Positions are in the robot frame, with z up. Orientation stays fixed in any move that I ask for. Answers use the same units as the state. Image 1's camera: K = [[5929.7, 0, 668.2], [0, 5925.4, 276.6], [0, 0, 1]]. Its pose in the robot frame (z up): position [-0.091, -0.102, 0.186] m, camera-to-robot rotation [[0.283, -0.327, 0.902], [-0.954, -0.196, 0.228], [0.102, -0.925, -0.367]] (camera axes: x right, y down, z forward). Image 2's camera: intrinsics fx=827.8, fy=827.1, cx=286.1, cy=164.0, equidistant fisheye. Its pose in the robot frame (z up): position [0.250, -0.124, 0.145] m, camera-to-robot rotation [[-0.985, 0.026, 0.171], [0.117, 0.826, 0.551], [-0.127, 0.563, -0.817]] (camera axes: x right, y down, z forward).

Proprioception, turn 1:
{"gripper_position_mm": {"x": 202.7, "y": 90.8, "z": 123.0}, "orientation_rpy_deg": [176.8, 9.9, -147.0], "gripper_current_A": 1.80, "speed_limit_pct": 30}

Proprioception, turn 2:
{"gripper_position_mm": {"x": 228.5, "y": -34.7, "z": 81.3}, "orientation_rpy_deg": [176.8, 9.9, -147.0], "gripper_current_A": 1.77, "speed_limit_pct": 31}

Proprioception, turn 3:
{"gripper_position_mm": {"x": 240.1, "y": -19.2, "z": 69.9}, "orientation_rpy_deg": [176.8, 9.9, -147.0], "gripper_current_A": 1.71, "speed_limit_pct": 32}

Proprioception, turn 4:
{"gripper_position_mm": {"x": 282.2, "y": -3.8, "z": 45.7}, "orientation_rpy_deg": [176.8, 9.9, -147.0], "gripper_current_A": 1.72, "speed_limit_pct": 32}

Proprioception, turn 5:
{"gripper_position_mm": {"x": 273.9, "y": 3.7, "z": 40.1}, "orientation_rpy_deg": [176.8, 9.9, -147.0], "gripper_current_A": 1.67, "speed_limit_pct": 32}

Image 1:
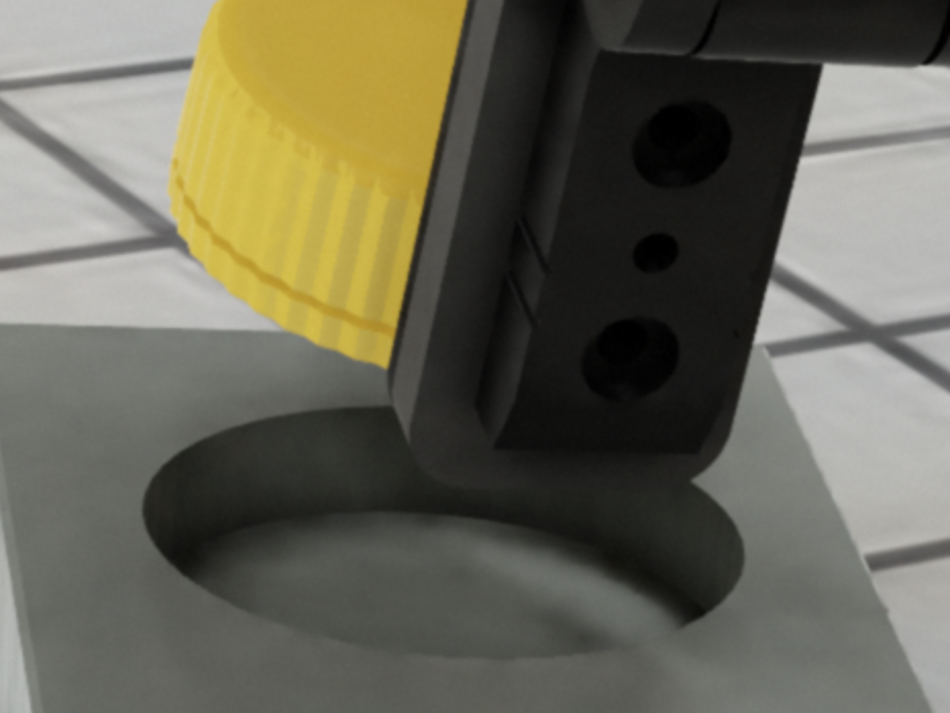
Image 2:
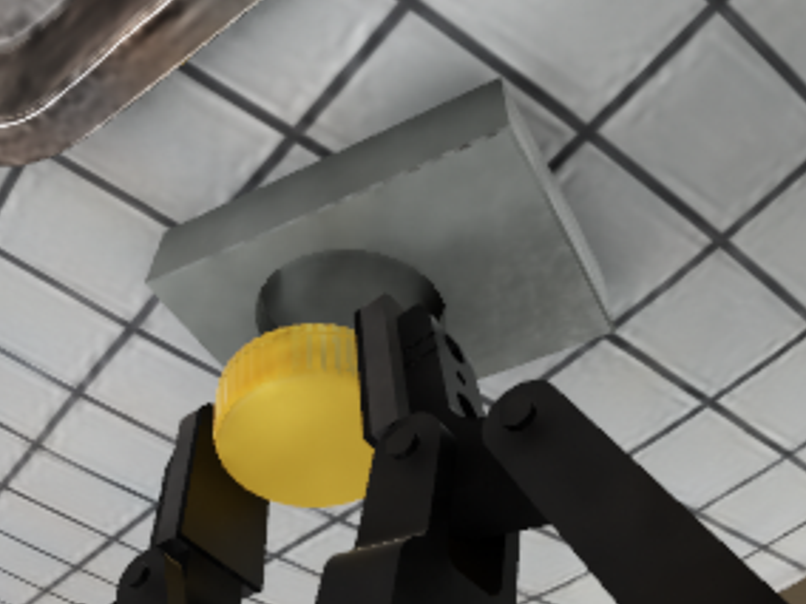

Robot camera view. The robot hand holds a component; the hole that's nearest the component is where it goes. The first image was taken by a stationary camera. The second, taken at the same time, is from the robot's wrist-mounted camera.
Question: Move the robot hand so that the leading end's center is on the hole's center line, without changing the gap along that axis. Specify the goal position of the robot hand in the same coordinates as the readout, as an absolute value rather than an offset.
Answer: {"x": 267.8, "y": 0.5, "z": 40.1}

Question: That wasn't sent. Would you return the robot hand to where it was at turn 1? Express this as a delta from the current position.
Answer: {"x": -71.2, "y": 87.1, "z": 82.9}
